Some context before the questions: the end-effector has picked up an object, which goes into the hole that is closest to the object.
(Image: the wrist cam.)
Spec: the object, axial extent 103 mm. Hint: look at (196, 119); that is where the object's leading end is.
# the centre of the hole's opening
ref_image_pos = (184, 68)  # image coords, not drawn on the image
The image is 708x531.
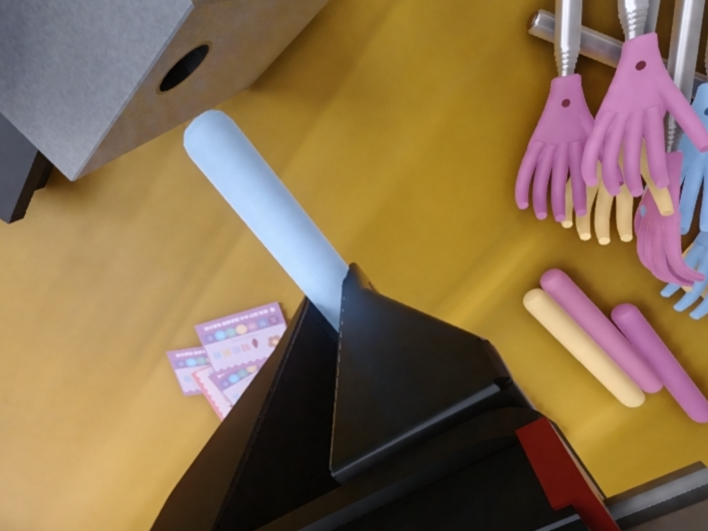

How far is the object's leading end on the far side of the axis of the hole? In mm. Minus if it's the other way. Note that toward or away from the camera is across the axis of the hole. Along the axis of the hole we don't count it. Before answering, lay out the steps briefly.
Leading end at (196, 119), hole at (184, 68)
Gap along the axis ≈ 11.9 mm
Pushed straight in, it lands at (158, 75)
Its miss has a component of 12.8 px towards the camera
Scale that way ≈ 1.21 px/mm
Offset = 12.8 / 1.21 = 10.6 mm
=> -10.6
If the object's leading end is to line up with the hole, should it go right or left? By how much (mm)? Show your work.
Leading end at (196, 119), hole at (184, 68)
Gap along the axis ≈ 11.9 mm
Pushed straight in, it lands at (158, 75)
Its miss has a component of 24.2 px left
Scale that way ≈ 4.21 px/mm
Offset = 24.2 / 4.21 = 5.7 mm
=> Right, 5.7 mm
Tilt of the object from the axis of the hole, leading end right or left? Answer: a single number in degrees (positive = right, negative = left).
1
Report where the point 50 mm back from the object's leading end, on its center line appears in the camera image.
(326, 279)
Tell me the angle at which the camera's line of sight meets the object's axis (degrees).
78°
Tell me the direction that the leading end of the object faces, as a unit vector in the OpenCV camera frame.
[-0.62, -0.74, -0.26]
